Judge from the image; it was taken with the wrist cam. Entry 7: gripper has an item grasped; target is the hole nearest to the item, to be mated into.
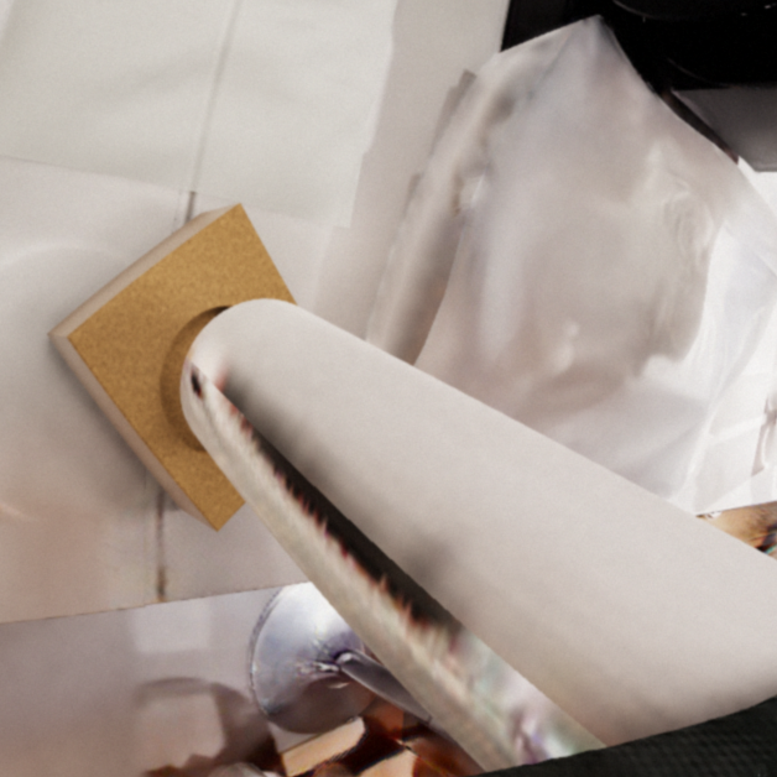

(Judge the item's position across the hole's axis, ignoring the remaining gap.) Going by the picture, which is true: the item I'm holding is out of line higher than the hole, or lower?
higher
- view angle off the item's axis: 26°
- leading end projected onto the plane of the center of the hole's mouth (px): (216, 372)
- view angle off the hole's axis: 26°
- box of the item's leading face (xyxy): [179, 298, 331, 457]
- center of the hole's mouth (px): (229, 382)
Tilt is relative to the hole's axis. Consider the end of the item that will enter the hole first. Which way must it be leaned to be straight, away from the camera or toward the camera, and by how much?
Toward the camera, 5°
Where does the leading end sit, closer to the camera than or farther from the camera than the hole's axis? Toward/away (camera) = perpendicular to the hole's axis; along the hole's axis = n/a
closer
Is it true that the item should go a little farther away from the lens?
Yes
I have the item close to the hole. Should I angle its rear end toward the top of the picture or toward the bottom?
Top
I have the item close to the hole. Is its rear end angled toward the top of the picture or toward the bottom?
Bottom
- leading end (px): (258, 380)
